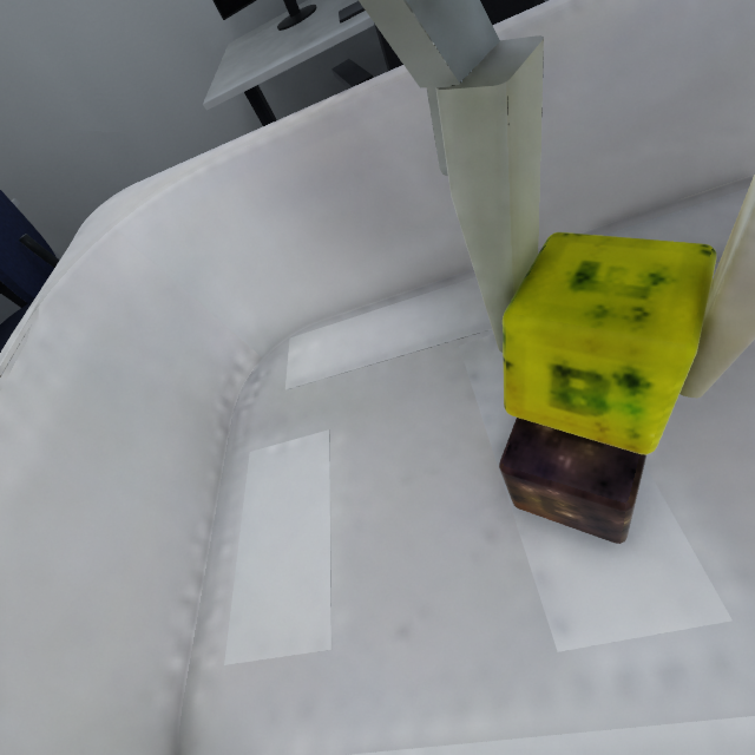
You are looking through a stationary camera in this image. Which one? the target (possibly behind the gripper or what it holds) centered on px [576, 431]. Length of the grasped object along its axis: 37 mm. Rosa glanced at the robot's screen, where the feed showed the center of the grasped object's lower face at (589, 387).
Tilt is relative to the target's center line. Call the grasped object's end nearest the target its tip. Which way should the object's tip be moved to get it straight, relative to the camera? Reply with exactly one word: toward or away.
away

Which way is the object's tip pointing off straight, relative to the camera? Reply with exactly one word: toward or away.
toward

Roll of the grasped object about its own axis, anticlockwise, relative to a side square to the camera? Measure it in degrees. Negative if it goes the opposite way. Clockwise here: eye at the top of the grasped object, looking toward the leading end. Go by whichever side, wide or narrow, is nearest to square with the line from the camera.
-6.5

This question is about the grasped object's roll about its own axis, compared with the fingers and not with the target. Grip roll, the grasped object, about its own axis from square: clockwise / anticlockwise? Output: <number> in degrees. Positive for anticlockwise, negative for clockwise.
0.7

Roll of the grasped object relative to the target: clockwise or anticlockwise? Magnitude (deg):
clockwise, 0.8°

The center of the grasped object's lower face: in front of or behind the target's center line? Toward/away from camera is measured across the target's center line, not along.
behind

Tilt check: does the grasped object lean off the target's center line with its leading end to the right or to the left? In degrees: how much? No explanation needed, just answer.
left, 6.8°

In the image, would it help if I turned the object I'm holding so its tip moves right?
Yes
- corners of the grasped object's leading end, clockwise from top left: (543, 332), (675, 358), (650, 461), (502, 416)
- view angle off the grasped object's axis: 41.9°
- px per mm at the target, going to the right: 3.7
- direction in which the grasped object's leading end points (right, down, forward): [0.22, 0.67, 0.71]
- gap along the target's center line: 1.26 cm
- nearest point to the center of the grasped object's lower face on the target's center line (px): (574, 409)
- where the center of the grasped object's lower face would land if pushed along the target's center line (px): (589, 410)
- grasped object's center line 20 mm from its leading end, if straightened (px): (589, 342)
